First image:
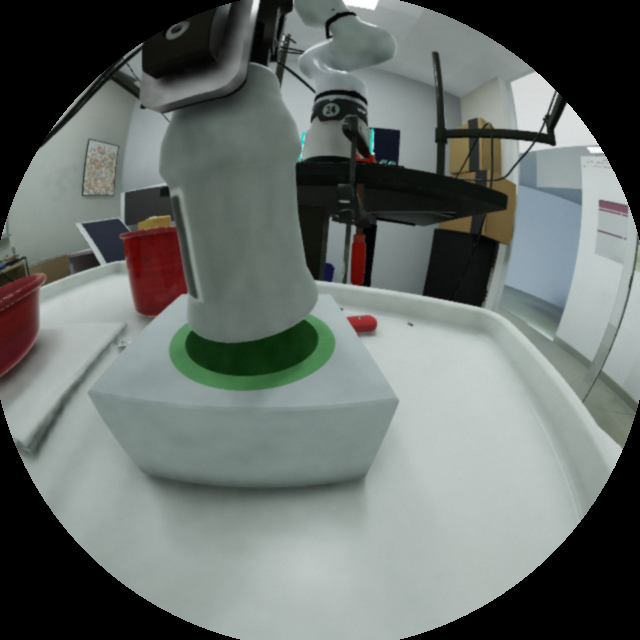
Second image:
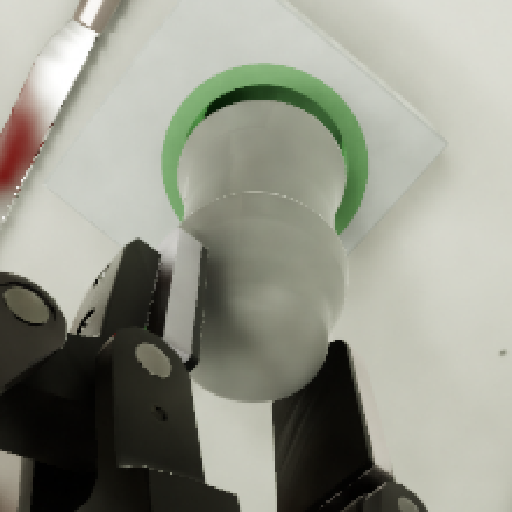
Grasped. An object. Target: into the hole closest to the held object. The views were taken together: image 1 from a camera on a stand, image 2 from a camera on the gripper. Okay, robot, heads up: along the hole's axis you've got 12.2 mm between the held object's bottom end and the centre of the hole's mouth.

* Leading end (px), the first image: (251, 300)
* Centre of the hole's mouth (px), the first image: (251, 334)
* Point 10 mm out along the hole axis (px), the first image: (249, 307)
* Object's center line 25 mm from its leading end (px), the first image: (238, 226)
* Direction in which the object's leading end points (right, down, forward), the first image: [0.03, 0.82, 0.57]
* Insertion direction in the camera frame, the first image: [-0.08, 0.91, 0.40]
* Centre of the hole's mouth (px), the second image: (263, 167)
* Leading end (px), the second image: (261, 176)
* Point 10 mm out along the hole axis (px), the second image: (261, 177)
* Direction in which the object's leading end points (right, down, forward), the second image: [0.09, -0.44, 0.89]
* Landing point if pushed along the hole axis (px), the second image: (264, 165)
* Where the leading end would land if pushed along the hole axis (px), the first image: (253, 333)
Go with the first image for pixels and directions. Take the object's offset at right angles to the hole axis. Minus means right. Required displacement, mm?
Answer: 0.7 mm
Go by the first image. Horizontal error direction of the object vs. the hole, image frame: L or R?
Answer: R
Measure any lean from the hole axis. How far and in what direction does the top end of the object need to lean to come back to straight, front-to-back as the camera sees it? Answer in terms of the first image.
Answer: 8.4° away from the camera
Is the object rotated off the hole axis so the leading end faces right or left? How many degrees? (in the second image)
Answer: 2.4° left
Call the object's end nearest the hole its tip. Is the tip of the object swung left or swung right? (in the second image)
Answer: It's swung left.
